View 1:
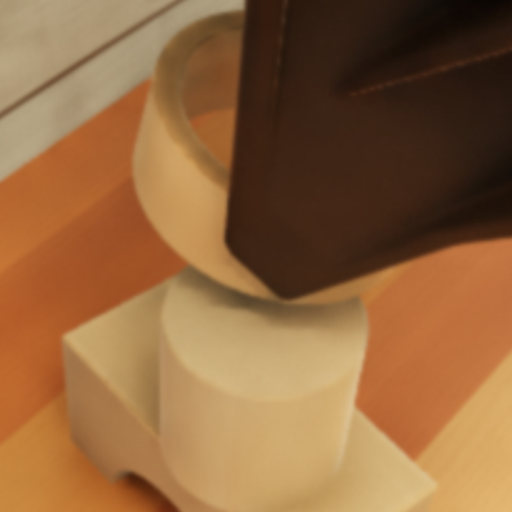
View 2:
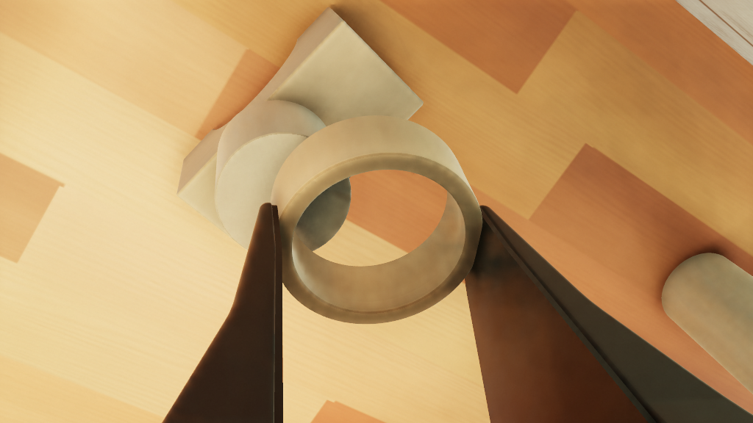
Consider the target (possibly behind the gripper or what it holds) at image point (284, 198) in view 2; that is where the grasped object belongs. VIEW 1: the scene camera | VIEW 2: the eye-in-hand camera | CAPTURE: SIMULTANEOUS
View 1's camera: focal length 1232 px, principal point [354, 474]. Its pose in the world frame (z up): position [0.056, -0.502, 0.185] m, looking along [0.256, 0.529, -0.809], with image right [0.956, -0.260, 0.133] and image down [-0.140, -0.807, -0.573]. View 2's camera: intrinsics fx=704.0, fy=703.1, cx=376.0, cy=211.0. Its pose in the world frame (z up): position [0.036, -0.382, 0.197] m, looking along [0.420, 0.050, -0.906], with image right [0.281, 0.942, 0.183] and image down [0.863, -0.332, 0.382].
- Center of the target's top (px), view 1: [265, 316]
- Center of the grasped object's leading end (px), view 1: [273, 193]
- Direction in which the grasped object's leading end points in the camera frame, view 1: [-0.32, 0.52, 0.79]
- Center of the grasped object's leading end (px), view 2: [368, 202]
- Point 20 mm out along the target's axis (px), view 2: [291, 237]
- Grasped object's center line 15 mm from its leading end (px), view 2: [380, 245]
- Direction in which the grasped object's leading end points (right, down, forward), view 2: [-0.15, -0.55, 0.82]
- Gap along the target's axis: 7.0 mm
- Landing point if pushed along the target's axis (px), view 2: [363, 190]
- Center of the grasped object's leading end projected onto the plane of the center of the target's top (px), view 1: [270, 230]
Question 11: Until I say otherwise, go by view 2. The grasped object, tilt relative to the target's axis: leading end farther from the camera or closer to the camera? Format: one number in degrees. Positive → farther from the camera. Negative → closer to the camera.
-10.4
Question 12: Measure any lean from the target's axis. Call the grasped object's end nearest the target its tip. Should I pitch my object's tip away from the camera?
Yes.
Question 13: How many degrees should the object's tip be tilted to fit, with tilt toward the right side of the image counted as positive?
-4.3°
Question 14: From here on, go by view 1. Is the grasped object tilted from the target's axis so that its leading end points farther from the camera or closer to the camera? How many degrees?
Farther, 1.4°
